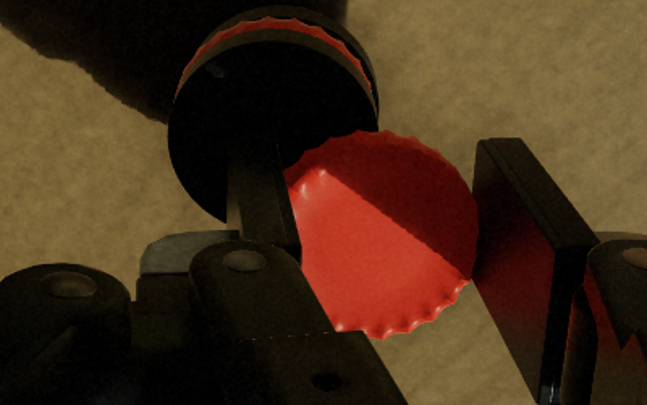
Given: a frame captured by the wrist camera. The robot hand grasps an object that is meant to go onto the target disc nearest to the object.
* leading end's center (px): [366, 227]
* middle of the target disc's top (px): [272, 142]
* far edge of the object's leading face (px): [363, 320]
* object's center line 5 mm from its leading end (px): [372, 242]
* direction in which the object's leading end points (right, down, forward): [-0.05, -0.34, 0.94]
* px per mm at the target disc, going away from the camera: 6.1
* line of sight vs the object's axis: 28 deg
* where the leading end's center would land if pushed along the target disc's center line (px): [366, 213]
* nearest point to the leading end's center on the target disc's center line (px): [270, 154]

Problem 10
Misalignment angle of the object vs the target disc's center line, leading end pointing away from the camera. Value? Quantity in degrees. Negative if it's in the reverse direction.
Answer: +2

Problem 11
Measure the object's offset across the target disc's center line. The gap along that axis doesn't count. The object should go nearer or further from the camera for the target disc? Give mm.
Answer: Nearer, 11.6 mm.

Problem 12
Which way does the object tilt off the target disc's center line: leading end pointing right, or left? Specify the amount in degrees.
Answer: left, 8 deg

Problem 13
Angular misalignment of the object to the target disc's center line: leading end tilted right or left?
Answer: left
